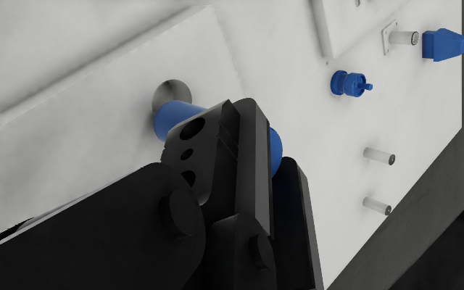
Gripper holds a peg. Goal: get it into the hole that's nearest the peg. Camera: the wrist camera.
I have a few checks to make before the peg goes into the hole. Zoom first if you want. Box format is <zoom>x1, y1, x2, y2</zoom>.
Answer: <zoom>90, 60, 230, 200</zoom>
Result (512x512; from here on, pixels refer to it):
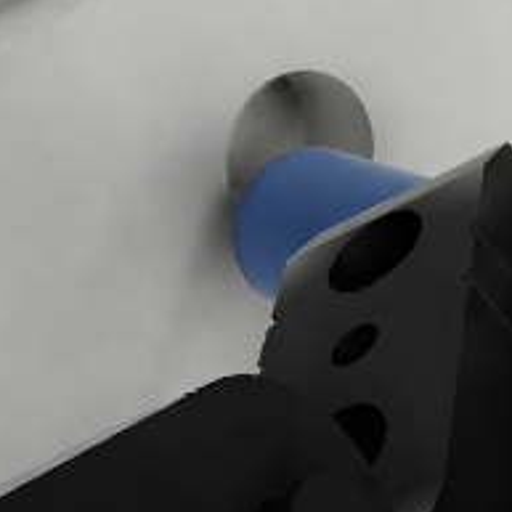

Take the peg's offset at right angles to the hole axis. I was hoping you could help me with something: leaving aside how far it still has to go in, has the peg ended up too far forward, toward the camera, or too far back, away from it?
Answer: forward

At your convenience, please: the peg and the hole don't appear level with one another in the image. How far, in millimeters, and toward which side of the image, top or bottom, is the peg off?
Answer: Toward the bottom, 6.6 mm

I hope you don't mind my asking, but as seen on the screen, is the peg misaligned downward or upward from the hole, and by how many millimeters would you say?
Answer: Downward, 6.6 mm

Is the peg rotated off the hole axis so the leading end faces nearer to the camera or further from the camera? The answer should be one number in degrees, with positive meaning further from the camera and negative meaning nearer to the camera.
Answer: 6

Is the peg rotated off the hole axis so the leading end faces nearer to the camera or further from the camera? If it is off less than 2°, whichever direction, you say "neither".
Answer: Further
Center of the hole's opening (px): (303, 155)
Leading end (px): (307, 228)
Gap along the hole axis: 6.5 mm
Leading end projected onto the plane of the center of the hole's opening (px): (274, 215)
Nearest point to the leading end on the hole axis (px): (337, 165)
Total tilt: 6°
